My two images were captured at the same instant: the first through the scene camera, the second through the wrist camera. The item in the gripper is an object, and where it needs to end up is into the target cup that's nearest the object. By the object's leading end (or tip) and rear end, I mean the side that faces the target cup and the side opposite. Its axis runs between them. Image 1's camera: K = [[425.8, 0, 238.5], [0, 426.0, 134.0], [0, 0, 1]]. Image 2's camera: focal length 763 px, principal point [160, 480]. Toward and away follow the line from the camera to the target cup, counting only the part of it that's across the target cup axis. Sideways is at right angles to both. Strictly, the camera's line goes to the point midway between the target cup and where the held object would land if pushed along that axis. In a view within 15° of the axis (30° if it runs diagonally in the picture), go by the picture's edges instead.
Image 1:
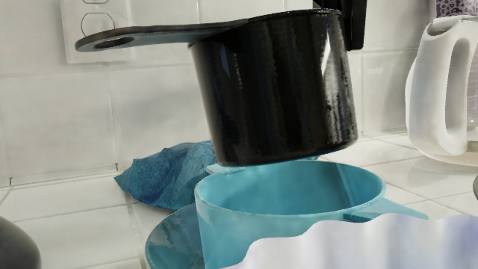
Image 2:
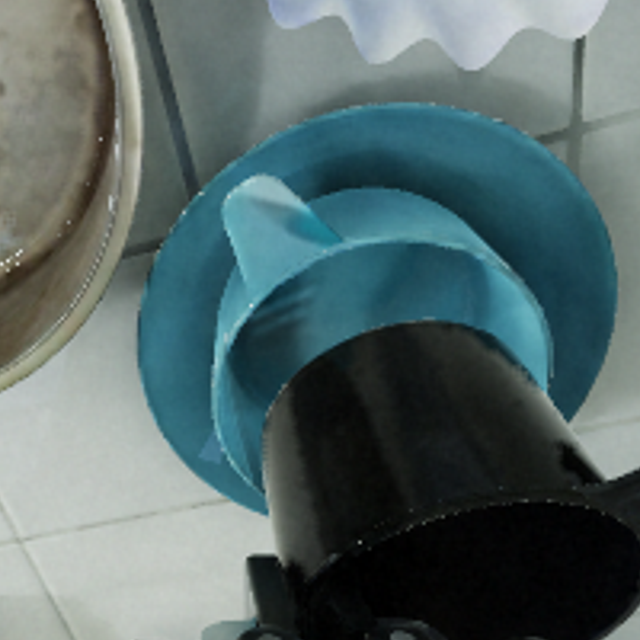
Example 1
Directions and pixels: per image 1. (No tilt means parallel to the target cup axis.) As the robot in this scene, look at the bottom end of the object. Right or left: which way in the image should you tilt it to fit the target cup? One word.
left

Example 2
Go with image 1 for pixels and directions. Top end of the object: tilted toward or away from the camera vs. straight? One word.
away
